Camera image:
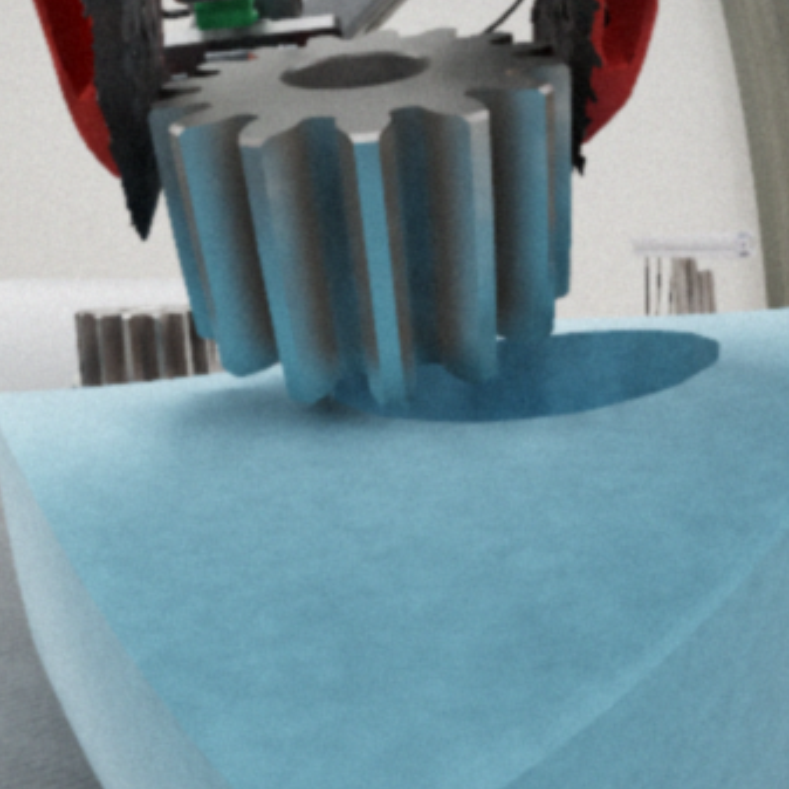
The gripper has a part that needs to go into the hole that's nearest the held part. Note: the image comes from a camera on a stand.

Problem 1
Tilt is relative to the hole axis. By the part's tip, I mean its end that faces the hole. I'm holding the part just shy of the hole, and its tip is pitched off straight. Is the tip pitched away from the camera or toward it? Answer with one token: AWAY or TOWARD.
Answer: AWAY
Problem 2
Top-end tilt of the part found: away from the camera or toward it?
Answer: The top end is tilted 28° toward the camera.
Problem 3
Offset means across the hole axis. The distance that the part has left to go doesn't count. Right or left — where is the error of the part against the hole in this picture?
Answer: Left
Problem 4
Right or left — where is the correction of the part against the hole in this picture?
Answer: Right
